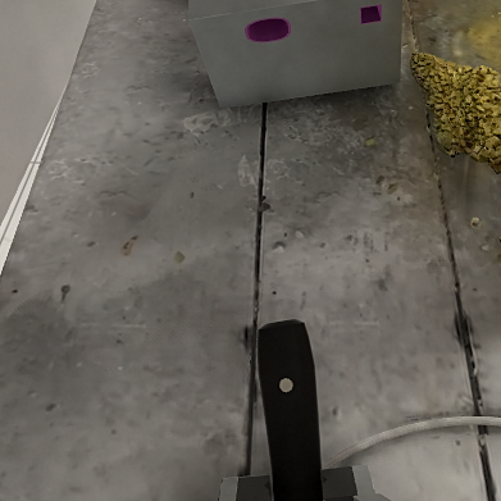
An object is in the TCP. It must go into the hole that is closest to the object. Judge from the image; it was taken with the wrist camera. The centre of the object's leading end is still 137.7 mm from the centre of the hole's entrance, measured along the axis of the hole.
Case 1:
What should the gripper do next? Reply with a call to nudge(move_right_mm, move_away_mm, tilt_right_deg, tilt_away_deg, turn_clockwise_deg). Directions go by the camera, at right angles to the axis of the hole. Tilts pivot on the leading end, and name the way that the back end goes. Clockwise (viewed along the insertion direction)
nudge(1.9, -3.6, 0, -23, 0)
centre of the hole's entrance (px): (268, 30)
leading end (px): (282, 319)
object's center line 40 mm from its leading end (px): (292, 451)
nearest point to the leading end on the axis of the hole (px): (288, 315)
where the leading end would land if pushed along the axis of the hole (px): (264, 36)
